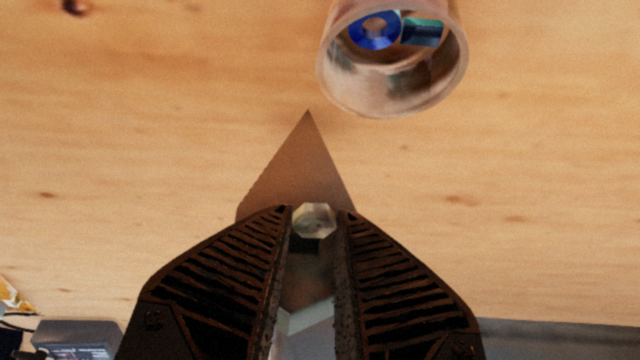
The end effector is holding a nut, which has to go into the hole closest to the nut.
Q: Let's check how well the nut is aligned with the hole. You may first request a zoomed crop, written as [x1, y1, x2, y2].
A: [250, 140, 400, 290]
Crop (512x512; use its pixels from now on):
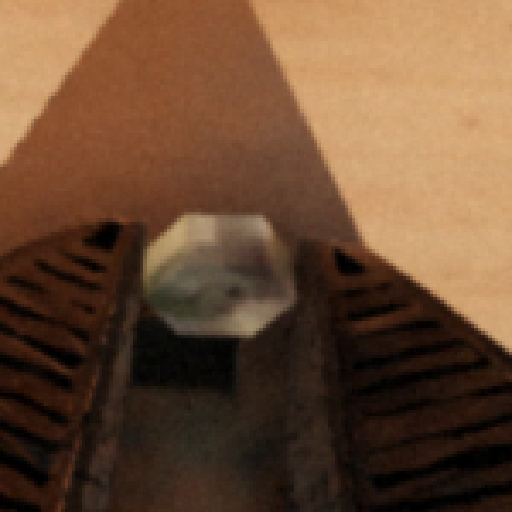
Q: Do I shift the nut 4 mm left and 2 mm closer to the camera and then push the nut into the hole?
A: No. Swing the nut's back end 2 degrees closer to the camera, pivoting on its leading end. Roll it 5 degrees clockwise, as seen from its back end. Then make that move, and slide it straight in.
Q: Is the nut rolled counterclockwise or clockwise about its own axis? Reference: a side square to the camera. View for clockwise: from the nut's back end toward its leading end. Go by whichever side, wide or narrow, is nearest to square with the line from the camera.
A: Counterclockwise
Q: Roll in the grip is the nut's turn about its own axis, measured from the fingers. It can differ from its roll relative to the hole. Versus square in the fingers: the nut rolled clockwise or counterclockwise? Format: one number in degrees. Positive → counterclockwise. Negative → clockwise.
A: +6
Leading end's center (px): (213, 311)
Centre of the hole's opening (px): (158, 352)
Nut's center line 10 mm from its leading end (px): (223, 248)
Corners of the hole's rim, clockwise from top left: (80, 312), (241, 326), (237, 393), (72, 379)
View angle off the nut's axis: 32 degrees
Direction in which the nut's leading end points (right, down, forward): [-0.10, 0.61, 0.78]
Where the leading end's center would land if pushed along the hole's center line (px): (209, 341)
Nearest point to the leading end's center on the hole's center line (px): (161, 322)
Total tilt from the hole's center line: 2 degrees
